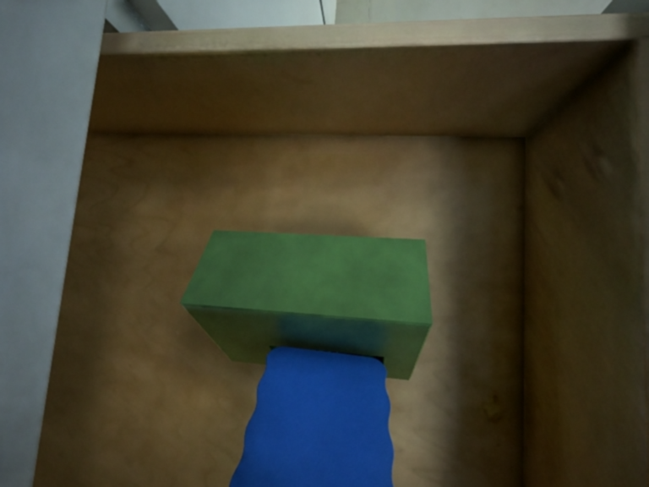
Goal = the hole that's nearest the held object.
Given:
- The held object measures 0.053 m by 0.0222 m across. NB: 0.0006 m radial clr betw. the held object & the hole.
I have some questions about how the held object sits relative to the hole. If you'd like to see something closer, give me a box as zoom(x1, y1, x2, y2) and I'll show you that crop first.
zoom(230, 237, 480, 487)
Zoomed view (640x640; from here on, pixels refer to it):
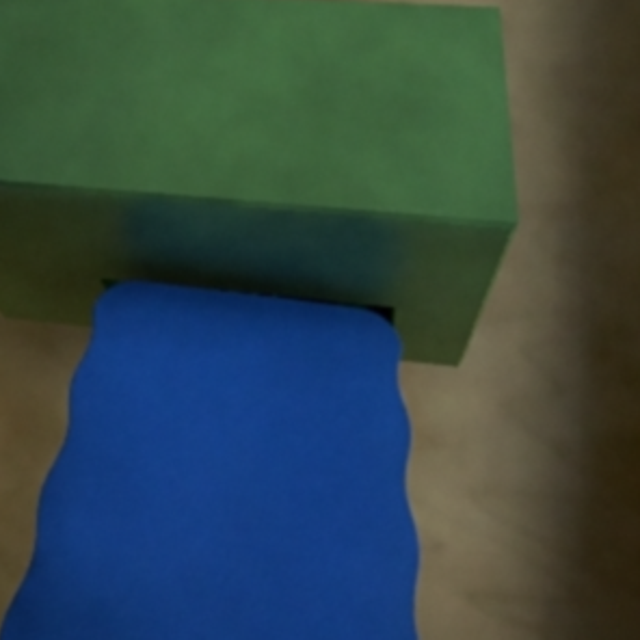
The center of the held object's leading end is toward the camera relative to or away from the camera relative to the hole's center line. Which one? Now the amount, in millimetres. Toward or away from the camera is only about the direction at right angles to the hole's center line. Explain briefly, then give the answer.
Leading end at (247,330), hole at (250,315)
Gap along the axis ≈ 4.6 mm
Pushed straight in, it lands at (251,305)
Its miss has a component of 10.3 px toward the camera
Scale that way ≈ 1.84 px/mm
Offset = 10.3 / 1.84 = 5.6 mm
Final answer: toward, 5.6 mm
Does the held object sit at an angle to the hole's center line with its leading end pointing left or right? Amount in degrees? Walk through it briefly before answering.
Leading end at (247,330)
30 mm back along its center line: (228,504)
If it were straight, that would be at (224,523)
The difference has a component of 2.4 px right
At about 6.52 px/mm, that's 2.4 / 6.52 = 0.4 mm
Its back end leans asin(0.4 / 30) = 1° that way, so its leading end points left
Final answer: left, 1 deg
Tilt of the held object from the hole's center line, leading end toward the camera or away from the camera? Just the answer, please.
away
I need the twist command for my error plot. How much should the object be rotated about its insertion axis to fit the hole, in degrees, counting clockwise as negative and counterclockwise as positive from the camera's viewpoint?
7°
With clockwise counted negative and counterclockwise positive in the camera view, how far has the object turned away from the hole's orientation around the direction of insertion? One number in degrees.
-7°
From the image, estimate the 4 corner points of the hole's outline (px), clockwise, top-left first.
(99,278), (399,307), (391,350), (124,322)
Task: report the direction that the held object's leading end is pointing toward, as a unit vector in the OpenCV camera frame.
[0.10, -0.55, 0.83]
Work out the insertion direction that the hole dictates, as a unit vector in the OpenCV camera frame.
[0.13, -0.77, 0.62]
